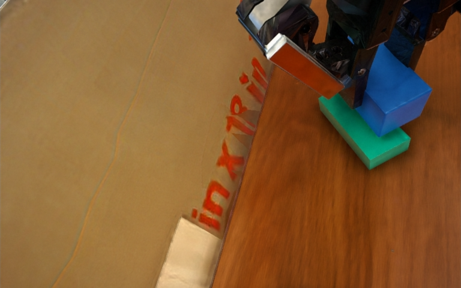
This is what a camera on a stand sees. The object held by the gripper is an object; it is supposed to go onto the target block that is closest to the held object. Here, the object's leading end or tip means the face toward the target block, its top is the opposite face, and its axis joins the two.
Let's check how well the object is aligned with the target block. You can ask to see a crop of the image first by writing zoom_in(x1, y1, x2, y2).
zoom_in(241, 0, 461, 220)
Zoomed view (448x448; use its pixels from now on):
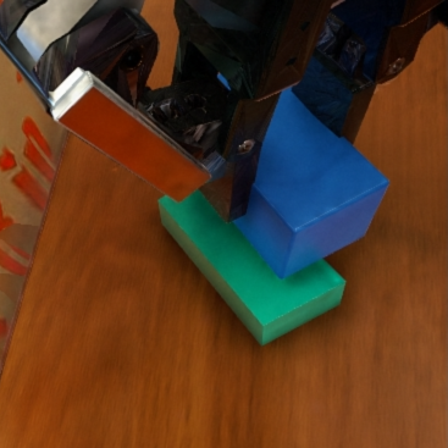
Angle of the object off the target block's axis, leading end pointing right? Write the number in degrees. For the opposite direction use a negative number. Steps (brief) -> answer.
Leading end at (263, 191)
20 mm back along its center line: (271, 155)
If it were straight, that would be at (266, 151)
The difference has a component of 4.9 px right
At about 3.6 px/mm, that's 4.9 / 3.6 = 1.4 mm
Its top leans asin(1.4 / 20) = 4° that way, so its leading end points left
Answer: -4
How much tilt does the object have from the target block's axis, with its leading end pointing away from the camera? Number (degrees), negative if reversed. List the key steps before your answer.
Leading end at (263, 191)
20 mm back along its center line: (271, 155)
If it were straight, that would be at (266, 151)
The difference has a component of 3.8 px towards the camera
At about 2.53 px/mm, that's 3.8 / 2.53 = 1.5 mm
Its top leans asin(1.5 / 20) = 4° that way, so its leading end points away from the camera
Answer: 4
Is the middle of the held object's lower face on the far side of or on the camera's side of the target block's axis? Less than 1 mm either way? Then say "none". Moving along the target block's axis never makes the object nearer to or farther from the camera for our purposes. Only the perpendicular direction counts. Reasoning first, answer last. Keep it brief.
Leading end at (263, 191), target block at (243, 236)
Gap along the axis ≈ 5.2 mm
Pushed straight on, it lands at (263, 201)
Its miss has a component of 35.3 px away from the camera
Scale that way ≈ 2.44 px/mm
Offset = 35.3 / 2.44 = 14.5 mm
Answer: far side
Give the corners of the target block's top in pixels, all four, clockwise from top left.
(156, 199), (227, 160), (347, 281), (263, 326)
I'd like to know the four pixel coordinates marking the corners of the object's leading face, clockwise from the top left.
(175, 153), (249, 113), (365, 237), (280, 281)
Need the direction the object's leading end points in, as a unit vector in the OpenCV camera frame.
[0.27, 0.42, 0.86]
